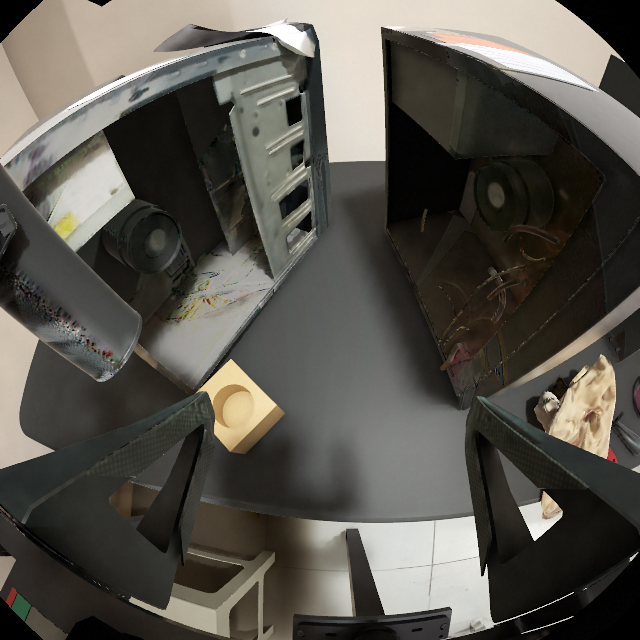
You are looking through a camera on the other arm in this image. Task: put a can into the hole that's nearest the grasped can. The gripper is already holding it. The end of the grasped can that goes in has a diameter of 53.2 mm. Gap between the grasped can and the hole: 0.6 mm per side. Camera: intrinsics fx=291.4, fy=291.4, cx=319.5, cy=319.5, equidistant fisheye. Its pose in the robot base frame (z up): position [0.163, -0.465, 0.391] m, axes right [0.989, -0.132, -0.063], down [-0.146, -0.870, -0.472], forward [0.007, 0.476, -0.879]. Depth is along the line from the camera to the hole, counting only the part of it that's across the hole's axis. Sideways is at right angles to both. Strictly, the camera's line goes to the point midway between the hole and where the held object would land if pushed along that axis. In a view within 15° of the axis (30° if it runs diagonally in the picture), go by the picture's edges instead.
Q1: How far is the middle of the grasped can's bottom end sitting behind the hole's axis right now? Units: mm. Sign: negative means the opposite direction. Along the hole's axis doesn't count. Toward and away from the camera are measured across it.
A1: +12.4
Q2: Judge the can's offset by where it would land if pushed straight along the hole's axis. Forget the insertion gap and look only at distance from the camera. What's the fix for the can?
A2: Move it toward the camera.
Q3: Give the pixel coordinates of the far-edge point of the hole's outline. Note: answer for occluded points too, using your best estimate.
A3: (214, 395)
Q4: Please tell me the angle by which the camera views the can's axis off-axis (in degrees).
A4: 65°
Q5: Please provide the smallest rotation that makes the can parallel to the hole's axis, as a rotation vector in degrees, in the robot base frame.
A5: [10, 14, 0]
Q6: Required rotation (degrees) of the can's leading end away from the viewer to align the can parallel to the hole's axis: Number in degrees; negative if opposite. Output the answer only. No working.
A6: +17
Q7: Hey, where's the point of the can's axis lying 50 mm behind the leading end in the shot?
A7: (59, 300)
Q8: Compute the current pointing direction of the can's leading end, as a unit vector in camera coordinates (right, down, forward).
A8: [0.32, 0.56, 0.76]
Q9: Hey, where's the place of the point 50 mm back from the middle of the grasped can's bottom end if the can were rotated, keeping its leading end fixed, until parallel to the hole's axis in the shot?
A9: (64, 307)
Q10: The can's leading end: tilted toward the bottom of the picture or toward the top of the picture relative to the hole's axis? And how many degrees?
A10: Down, 1°
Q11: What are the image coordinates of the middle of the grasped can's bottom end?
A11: (116, 345)
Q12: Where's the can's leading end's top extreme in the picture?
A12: (138, 313)
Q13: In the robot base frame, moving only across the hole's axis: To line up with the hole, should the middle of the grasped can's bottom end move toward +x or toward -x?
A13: +x
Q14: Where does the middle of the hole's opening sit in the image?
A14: (232, 405)
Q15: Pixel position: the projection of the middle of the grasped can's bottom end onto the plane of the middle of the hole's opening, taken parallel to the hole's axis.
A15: (220, 409)
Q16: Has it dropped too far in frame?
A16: Yes
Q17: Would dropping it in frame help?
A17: No
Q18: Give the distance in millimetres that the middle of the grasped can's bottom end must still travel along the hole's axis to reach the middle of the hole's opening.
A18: Unclear at this size: about 180 to 217 mm. A closer look would help.
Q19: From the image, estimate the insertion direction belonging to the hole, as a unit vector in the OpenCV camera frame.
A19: [0.06, 0.47, 0.88]
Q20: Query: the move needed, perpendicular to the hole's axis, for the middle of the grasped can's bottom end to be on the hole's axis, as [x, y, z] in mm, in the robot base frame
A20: [16.5, 2.8, 0.0]
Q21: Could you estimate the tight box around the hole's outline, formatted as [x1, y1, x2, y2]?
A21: [212, 384, 254, 428]
